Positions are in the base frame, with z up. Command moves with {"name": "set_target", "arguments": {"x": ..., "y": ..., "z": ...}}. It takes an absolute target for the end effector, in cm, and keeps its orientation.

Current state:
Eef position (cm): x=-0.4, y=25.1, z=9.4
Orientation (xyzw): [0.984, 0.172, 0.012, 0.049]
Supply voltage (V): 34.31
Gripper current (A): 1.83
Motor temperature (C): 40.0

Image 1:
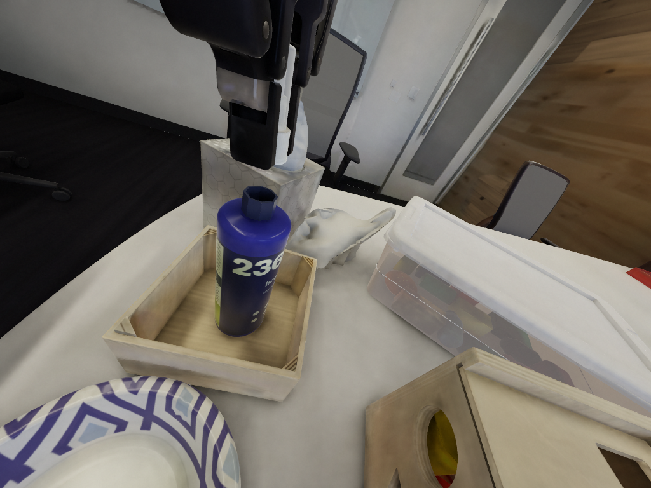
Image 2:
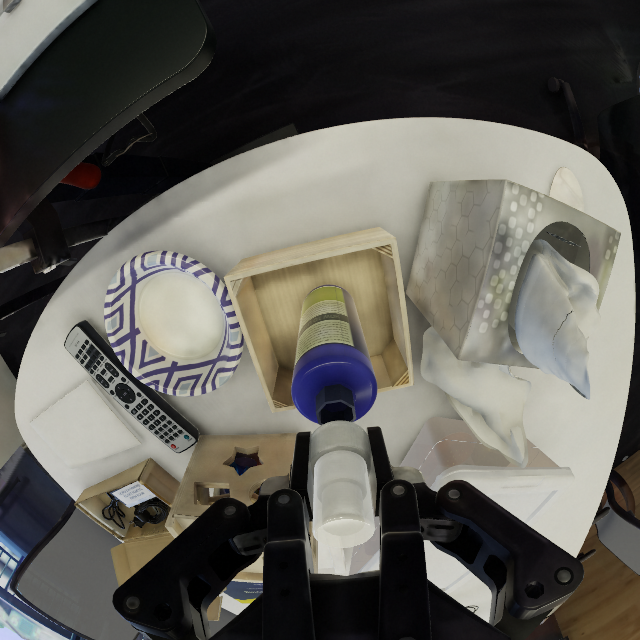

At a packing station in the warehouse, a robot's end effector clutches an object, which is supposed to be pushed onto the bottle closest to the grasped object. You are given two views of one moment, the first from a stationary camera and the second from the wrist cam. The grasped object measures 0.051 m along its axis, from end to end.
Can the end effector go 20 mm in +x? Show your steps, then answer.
Now at x=-0.4, y=25.1, z=9.4
Move by x=2.0, y=0.0, z=0.0
x: -0.4 + 2.0 = 1.6
y: 25.1 + 0.0 = 25.1
z: 9.4 + 0.0 = 9.4
So: {"name": "set_target", "arguments": {"x": 1.6, "y": 25.1, "z": 9.4}}
